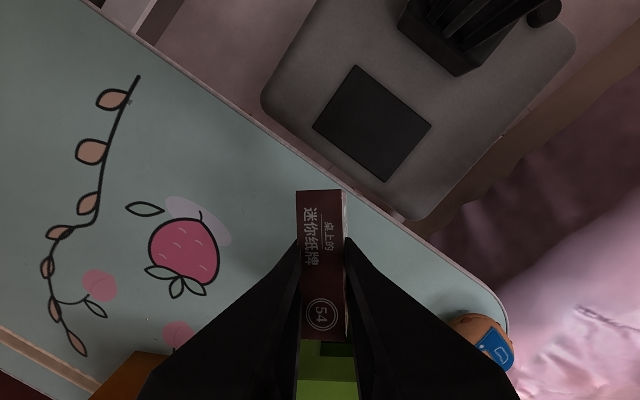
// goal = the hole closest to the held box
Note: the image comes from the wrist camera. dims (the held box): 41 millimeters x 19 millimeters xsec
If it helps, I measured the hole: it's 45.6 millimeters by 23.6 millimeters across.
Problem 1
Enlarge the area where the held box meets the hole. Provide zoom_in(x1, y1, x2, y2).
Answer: zoom_in(130, 70, 460, 400)
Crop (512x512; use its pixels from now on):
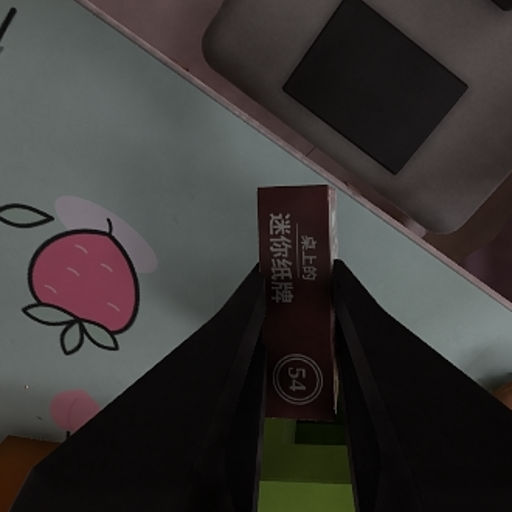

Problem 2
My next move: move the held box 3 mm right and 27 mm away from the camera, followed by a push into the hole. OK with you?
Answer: No. Tilt the held box's back end 14° toward the camera, pivoting on its leading end. Turn it 4° counterclockwise, as seen from its back end. Then make that move, and push it straight in.

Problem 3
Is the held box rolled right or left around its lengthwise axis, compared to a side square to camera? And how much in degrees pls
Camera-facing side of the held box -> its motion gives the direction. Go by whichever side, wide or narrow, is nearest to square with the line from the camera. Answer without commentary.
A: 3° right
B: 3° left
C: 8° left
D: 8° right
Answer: C

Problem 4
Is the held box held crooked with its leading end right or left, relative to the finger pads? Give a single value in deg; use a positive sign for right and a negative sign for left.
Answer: 0

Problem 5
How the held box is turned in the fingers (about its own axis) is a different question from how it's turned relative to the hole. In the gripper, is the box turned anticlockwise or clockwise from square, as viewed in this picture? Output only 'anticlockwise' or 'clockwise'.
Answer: clockwise

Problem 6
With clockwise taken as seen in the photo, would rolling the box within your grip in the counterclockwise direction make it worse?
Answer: No

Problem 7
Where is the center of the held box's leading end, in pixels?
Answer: (308, 383)

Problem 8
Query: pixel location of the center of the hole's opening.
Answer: (317, 396)

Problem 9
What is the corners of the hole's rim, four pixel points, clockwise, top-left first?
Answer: (292, 359), (344, 360), (350, 445), (281, 443)

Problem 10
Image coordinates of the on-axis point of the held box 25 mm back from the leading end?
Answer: (305, 303)

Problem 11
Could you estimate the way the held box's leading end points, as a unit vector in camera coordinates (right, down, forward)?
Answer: [0.03, 1.00, 0.01]

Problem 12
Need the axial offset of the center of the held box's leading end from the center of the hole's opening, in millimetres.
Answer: 28

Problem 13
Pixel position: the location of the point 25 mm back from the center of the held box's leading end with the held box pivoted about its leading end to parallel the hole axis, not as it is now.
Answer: (305, 311)

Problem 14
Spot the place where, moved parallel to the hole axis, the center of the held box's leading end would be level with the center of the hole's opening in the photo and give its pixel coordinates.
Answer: (311, 456)
